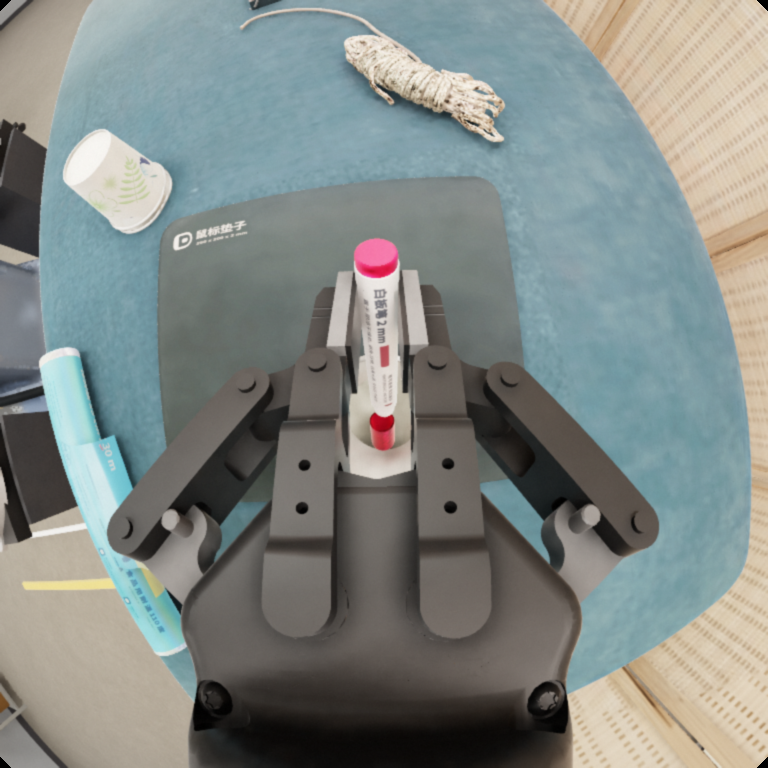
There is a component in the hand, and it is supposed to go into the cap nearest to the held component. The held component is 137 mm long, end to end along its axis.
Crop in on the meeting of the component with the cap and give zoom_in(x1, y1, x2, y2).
zoom_in(340, 350, 440, 450)
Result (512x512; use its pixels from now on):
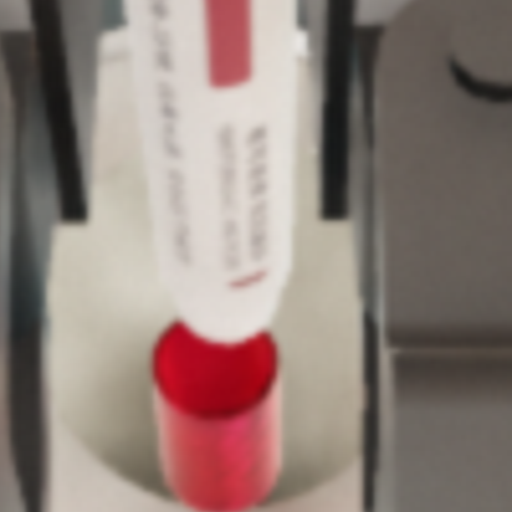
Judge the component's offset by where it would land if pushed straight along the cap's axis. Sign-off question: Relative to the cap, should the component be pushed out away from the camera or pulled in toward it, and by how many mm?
In toward the camera, 1.6 mm
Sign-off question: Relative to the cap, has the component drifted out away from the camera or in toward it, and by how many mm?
Out away from the camera, 1.6 mm
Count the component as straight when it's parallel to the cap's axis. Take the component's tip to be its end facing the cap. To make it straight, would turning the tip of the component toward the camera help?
Yes
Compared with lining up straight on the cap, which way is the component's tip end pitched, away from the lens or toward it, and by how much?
Away from the lens, 7°
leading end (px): (229,333)
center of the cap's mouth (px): (215,361)
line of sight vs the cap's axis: 27°
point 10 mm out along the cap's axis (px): (212,323)
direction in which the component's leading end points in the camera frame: [0.02, 0.43, 0.90]
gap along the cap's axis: 4.1 mm
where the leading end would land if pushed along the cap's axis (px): (229,349)
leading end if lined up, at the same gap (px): (214,346)
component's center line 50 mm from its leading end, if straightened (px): (218,96)
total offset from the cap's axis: 2.5 mm
